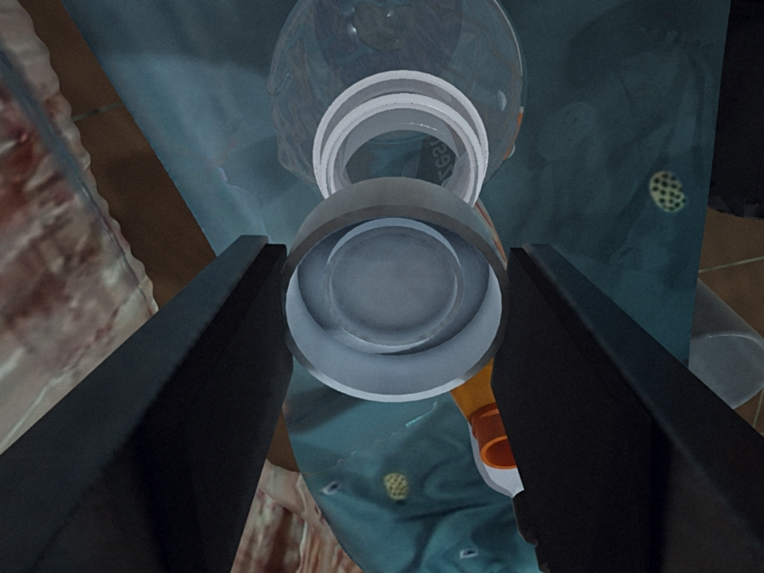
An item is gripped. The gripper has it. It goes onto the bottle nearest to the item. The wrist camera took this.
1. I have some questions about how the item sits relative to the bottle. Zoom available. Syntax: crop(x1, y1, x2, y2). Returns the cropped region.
crop(210, 20, 640, 450)
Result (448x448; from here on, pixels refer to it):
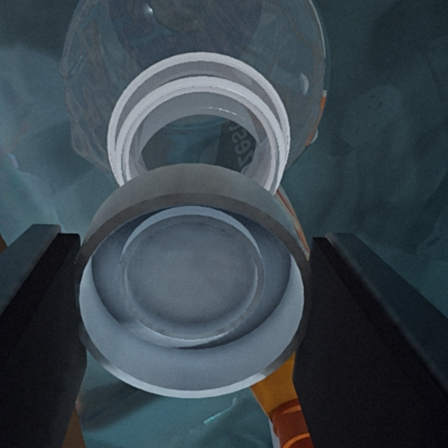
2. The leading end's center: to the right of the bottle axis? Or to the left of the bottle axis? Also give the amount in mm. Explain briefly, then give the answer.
Leading end at [190, 265], bottle at [201, 179]
Gap along the axis ≈ 25.2 mm
Pushed straight on, it lands at [187, 192]
Its miss has a component of 13.9 px to the left
Scale that way ≈ 5.05 px/mm
Offset = 13.9 / 5.05 = 2.8 mm
=> 2.8 mm left
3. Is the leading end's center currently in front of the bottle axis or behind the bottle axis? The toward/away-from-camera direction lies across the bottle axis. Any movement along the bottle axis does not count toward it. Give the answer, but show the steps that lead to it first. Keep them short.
Leading end at [190, 265], bottle at [201, 179]
Gap along the axis ≈ 25.2 mm
Pushed straight on, it lands at [187, 192]
Its miss has a component of 11.5 px away from the viewer
Scale that way ≈ 4.59 px/mm
Offset = 11.5 / 4.59 = 2.5 mm
=> Behind
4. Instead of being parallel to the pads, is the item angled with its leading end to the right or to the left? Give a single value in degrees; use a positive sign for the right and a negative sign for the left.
0
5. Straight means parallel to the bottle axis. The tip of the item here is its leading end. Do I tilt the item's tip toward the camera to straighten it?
Yes.
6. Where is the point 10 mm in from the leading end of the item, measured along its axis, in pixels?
[191, 299]
